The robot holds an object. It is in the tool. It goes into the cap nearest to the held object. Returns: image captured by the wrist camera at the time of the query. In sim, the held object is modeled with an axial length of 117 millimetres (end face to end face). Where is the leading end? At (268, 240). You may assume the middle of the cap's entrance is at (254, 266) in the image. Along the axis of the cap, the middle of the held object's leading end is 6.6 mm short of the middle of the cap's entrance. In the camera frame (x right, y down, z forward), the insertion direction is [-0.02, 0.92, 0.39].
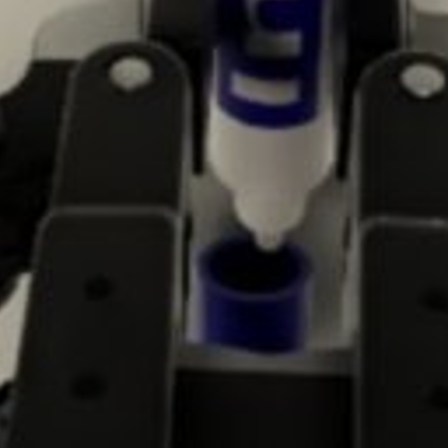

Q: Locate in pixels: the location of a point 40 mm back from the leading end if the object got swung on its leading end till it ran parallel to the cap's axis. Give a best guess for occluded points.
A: (276, 2)
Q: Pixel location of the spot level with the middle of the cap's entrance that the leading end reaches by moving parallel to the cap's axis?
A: (267, 276)
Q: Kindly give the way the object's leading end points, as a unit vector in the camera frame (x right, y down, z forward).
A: [0.00, 0.78, 0.63]
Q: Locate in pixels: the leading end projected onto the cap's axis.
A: (255, 230)
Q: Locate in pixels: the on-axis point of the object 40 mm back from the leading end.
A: (275, 44)
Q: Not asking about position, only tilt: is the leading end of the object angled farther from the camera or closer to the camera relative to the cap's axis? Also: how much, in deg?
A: Farther, 15.7 degrees
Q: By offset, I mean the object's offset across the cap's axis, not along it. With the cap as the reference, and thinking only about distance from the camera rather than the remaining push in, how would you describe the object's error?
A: Closer to the camera than the target
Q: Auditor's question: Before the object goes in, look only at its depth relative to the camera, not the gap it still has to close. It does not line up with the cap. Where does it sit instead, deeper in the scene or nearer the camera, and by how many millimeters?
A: Nearer the camera, 3 mm
